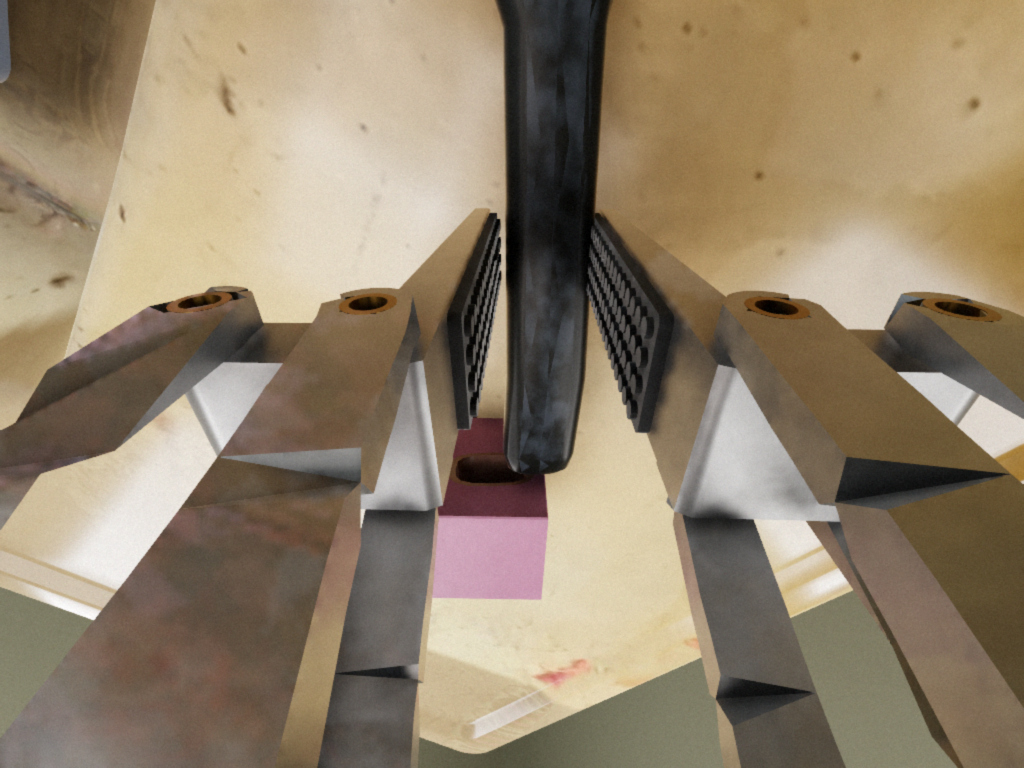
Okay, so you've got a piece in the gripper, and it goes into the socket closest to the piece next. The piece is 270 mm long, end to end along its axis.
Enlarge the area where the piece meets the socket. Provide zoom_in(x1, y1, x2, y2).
zoom_in(300, 150, 670, 520)
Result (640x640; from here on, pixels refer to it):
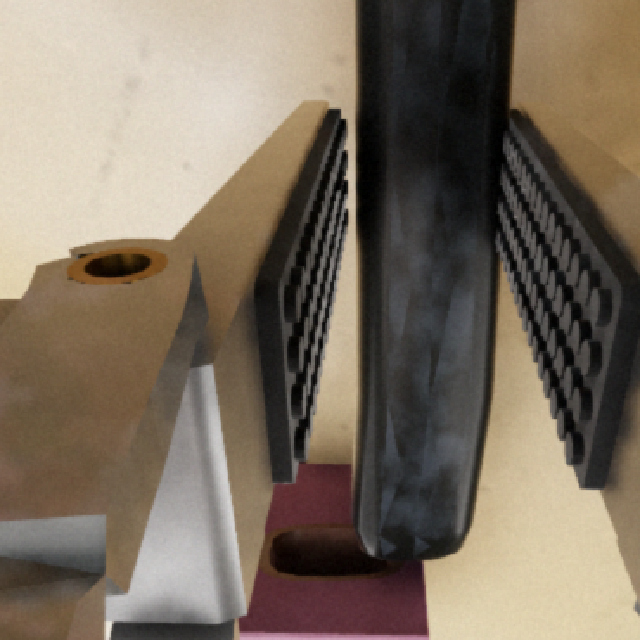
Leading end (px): (410, 549)
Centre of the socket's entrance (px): (331, 550)
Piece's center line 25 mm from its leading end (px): (413, 454)
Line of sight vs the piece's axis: 48.2 degrees
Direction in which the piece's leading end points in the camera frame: [0.00, 0.86, 0.51]
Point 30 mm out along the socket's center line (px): (329, 438)
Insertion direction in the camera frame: [-0.01, 0.85, 0.52]
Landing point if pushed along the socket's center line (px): (409, 554)

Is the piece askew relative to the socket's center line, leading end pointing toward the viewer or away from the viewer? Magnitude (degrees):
0.8 degrees toward

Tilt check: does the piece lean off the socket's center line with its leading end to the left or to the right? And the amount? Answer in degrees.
1.0 degrees right
